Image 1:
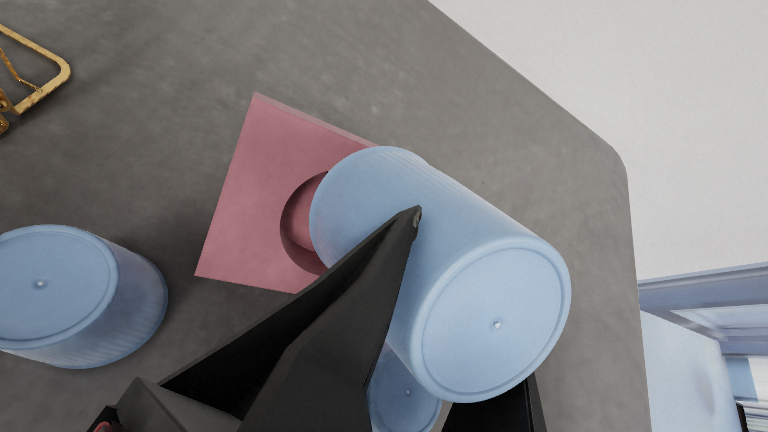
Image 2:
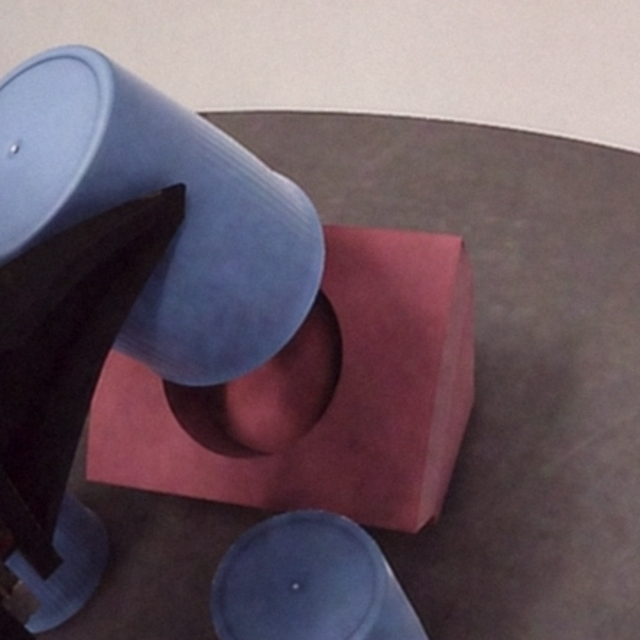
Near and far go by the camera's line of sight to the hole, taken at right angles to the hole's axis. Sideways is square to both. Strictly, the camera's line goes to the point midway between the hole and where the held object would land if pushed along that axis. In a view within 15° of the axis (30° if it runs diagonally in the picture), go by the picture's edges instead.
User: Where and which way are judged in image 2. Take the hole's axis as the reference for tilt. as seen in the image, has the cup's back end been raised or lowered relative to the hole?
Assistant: it's been raised.

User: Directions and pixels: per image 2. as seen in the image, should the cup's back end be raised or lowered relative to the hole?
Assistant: it should be lowered.

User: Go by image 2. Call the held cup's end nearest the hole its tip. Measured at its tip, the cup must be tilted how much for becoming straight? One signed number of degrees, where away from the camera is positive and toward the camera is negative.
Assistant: +3.1°

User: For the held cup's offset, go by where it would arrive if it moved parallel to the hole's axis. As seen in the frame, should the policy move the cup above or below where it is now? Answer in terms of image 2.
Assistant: Below
